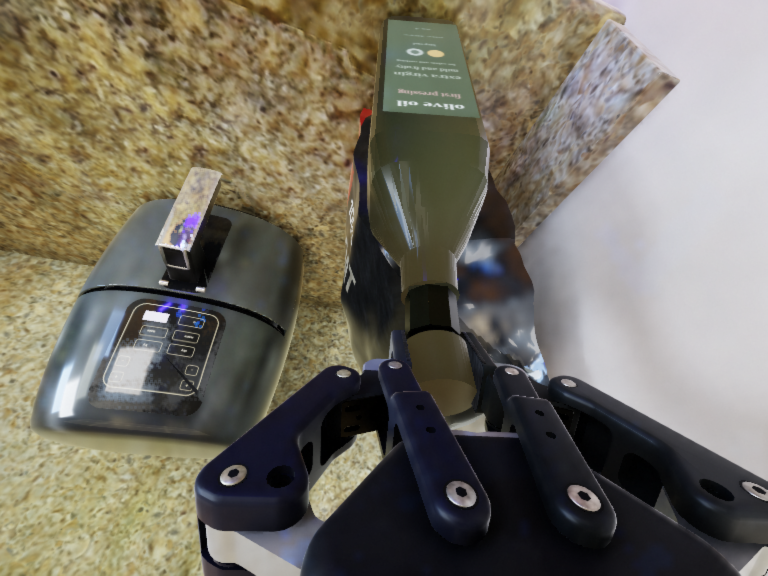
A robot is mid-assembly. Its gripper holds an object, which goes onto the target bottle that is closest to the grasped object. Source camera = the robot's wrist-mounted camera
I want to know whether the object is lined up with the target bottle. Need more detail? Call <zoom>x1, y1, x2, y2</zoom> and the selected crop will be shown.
<zoom>370, 300, 500, 430</zoom>
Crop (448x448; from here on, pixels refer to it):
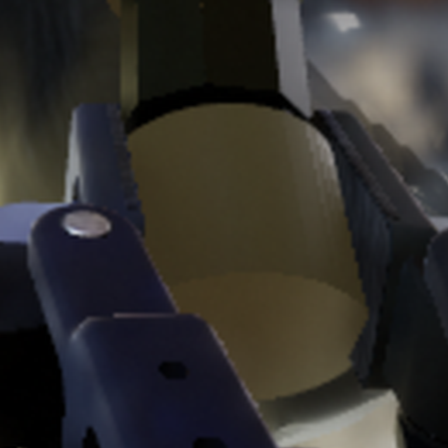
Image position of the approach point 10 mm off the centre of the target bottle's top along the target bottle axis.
(219, 195)
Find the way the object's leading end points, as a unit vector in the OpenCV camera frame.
[0.00, -0.68, 0.73]
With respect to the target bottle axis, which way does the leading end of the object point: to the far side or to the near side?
Far side
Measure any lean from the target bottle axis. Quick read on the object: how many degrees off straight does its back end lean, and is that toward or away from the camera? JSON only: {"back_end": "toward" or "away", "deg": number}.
{"back_end": "toward", "deg": 13}
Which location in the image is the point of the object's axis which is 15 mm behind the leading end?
(230, 268)
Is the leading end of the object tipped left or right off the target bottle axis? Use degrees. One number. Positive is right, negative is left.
-3
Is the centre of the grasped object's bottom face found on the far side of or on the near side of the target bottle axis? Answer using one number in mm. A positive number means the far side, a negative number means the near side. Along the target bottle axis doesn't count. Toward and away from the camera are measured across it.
+4.0
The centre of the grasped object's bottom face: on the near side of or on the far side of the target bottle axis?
Far side
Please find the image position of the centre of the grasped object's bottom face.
(218, 173)
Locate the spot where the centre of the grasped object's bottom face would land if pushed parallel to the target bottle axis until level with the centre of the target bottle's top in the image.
(216, 140)
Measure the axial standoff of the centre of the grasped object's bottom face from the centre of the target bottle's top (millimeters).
5.2
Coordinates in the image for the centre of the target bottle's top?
(214, 127)
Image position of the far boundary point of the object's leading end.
(223, 237)
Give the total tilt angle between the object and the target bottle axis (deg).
13
